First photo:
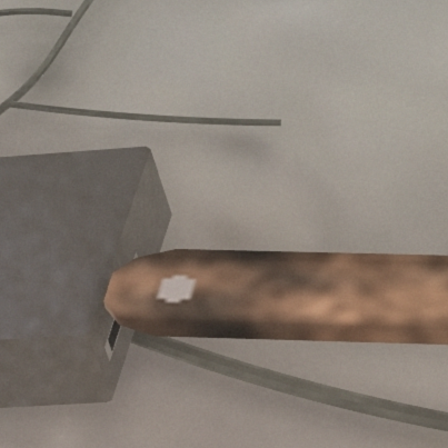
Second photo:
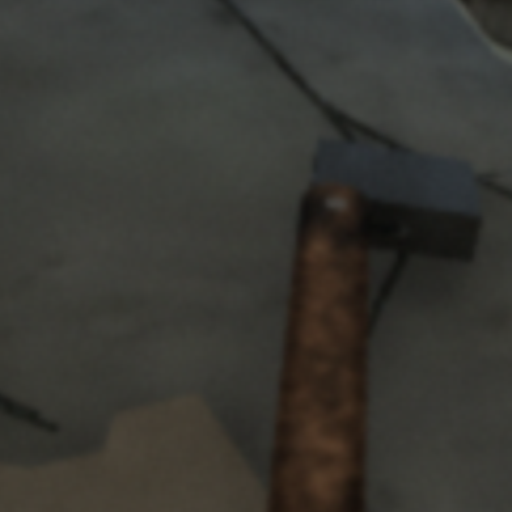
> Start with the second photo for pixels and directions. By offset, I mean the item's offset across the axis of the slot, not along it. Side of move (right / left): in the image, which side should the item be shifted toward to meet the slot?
Right
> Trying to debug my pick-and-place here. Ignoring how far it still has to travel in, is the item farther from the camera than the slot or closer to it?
Closer
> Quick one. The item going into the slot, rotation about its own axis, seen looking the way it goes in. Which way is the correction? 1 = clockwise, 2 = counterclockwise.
1
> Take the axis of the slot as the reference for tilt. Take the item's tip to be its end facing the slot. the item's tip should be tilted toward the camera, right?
no
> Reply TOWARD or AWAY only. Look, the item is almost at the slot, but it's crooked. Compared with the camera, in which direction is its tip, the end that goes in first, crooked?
TOWARD
